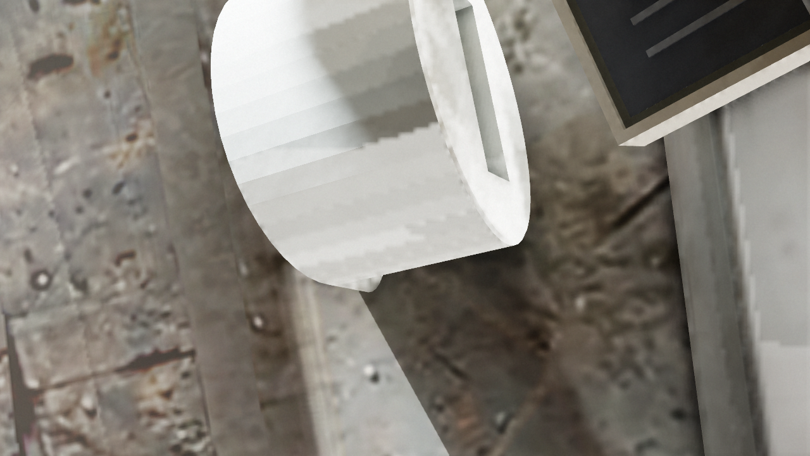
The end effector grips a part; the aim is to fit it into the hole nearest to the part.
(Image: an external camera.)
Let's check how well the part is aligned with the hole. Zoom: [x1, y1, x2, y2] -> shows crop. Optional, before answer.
[360, 0, 790, 430]
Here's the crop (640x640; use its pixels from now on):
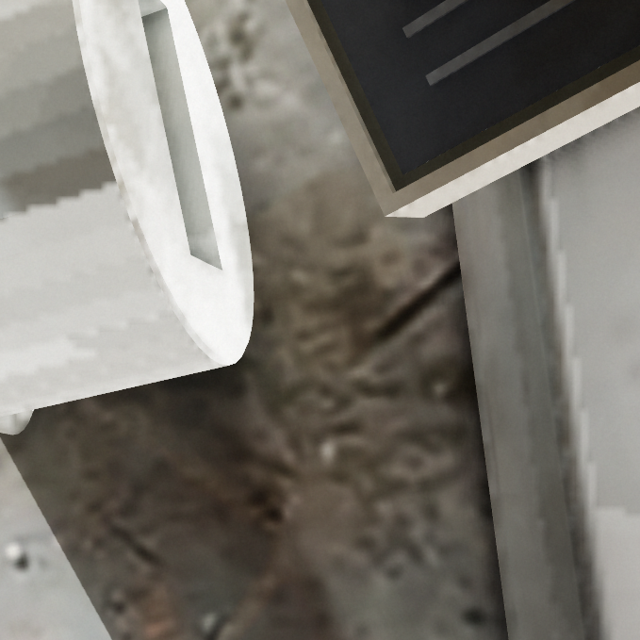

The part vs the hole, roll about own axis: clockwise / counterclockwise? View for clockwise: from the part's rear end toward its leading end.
counterclockwise

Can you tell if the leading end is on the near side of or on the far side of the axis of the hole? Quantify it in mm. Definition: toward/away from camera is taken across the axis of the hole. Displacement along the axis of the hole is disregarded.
far side, 0.5 mm

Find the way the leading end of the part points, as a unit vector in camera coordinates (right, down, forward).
[-0.70, 0.39, 0.60]

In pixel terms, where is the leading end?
x=345, y=88

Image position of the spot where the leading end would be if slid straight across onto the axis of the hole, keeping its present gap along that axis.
x=340, y=70

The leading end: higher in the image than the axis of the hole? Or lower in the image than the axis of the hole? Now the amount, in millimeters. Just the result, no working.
lower, 2.5 mm

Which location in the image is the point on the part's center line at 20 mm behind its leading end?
x=478, y=4

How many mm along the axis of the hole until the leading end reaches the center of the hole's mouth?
23.8 mm

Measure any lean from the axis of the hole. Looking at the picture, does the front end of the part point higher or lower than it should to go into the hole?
lower

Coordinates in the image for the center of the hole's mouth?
x=178, y=122

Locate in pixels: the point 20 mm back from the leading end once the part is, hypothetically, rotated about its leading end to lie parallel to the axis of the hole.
x=496, y=41

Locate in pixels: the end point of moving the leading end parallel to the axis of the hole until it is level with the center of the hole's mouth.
x=183, y=138

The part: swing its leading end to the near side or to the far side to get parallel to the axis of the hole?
near side
